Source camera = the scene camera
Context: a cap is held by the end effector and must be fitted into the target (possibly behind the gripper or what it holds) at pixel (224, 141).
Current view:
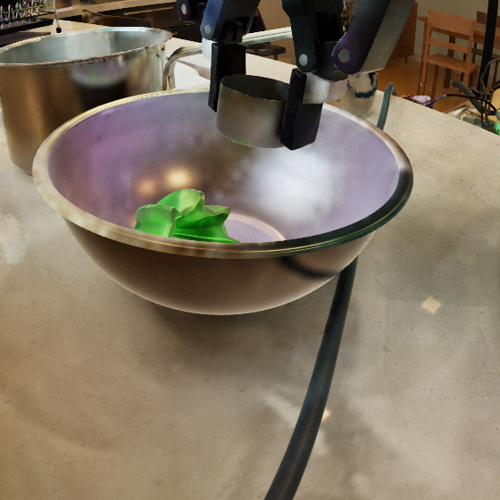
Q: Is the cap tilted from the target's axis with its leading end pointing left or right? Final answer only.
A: left

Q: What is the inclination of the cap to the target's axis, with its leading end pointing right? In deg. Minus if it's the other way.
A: -8

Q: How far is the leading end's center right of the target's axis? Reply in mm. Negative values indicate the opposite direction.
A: 15.3

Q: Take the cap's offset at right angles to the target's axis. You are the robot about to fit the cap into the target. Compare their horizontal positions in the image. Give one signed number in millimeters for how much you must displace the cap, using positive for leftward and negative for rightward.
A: +15.3 mm

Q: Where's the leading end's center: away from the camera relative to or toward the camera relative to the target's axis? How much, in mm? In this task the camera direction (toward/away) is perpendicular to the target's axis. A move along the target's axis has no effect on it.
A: toward, 0.6 mm

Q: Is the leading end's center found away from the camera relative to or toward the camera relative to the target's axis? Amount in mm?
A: toward, 0.6 mm
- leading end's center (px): (253, 133)
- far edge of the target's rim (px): (229, 90)
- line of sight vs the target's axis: 66°
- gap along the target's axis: 5.4 mm
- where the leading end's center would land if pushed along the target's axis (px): (253, 142)
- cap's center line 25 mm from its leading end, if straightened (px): (254, 86)
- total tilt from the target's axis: 8°
